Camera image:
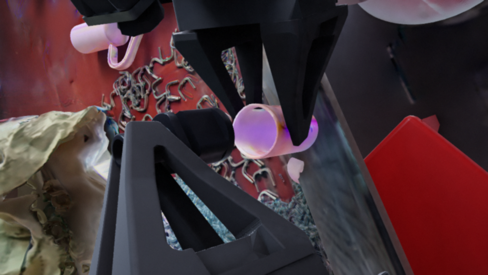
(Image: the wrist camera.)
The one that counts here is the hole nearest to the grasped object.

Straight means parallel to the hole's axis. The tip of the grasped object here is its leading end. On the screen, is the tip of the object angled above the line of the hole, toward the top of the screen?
Yes
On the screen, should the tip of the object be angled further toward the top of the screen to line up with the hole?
No
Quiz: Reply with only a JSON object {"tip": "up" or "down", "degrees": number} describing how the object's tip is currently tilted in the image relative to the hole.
{"tip": "up", "degrees": 6}
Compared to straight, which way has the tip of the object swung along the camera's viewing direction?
Toward the camera
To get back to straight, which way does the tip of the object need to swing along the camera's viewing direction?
Away from the camera
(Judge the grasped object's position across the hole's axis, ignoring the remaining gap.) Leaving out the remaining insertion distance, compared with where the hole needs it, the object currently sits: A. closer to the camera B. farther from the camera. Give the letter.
B
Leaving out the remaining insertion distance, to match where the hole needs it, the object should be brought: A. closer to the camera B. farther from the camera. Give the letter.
A
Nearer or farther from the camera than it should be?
farther
